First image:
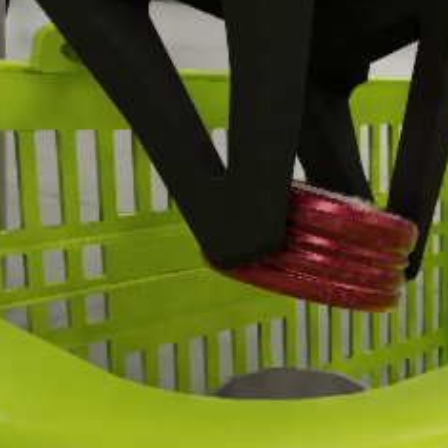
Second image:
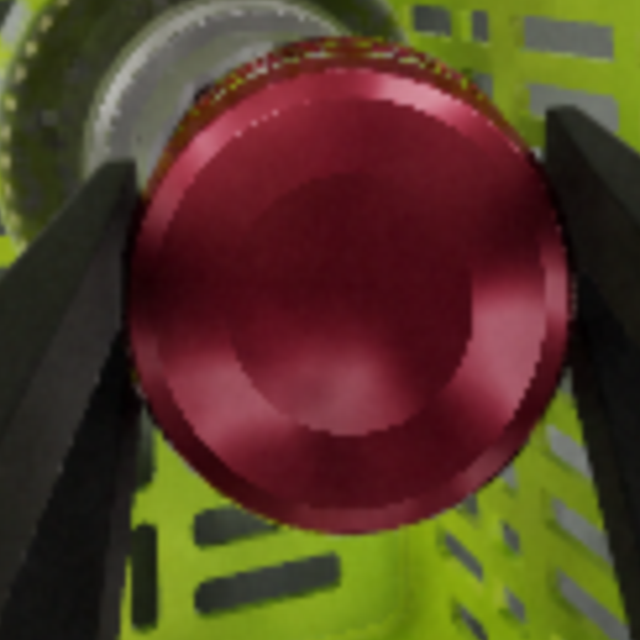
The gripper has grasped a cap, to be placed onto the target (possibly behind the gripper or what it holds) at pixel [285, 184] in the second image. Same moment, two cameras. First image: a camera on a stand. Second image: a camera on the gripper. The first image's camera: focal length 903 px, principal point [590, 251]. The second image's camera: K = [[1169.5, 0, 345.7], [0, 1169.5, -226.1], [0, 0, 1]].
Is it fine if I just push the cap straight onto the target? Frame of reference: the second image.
Not yet. Swing the cap's rear end 15.0° right, pivoting on its leading end. Then push it straight on.
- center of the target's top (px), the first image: [294, 397]
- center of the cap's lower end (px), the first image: [300, 287]
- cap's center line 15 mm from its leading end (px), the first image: [321, 214]
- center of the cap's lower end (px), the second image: [343, 236]
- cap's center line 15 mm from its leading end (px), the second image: [349, 283]
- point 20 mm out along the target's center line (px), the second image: [334, 223]
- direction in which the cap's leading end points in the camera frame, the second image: [-0.04, 0.12, 0.99]
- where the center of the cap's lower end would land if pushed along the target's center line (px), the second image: [285, 188]
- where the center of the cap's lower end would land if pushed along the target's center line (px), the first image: [293, 396]
